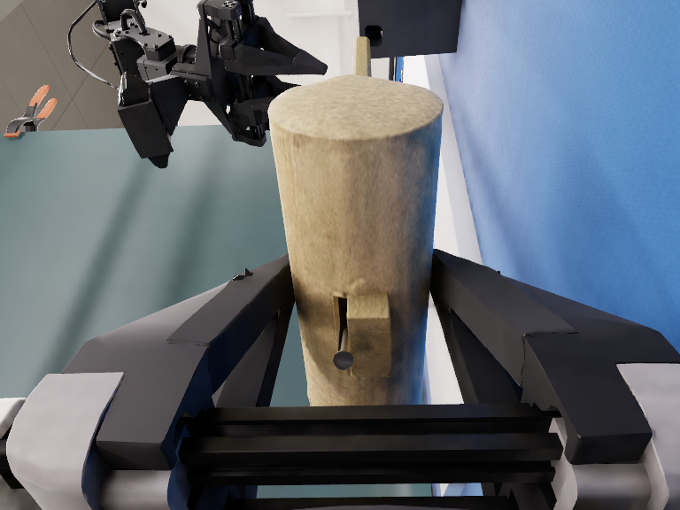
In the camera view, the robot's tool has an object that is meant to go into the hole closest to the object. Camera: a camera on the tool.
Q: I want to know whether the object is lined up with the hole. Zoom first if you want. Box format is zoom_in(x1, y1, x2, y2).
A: zoom_in(270, 0, 430, 160)
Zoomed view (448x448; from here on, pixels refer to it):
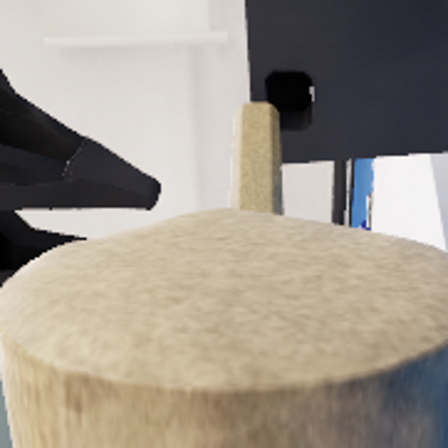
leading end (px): (257,134)
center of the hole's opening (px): (289,100)
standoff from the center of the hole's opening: 25.8 mm
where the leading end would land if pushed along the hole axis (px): (256,85)
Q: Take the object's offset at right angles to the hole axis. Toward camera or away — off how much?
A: 5.4 mm toward the camera.
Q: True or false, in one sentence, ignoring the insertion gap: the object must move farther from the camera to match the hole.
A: True, it must move farther from the camera.
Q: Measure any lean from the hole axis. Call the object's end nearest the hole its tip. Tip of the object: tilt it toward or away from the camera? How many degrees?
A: Toward, 16°
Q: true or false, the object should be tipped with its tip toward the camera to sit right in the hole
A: true
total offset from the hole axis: 10.7 mm
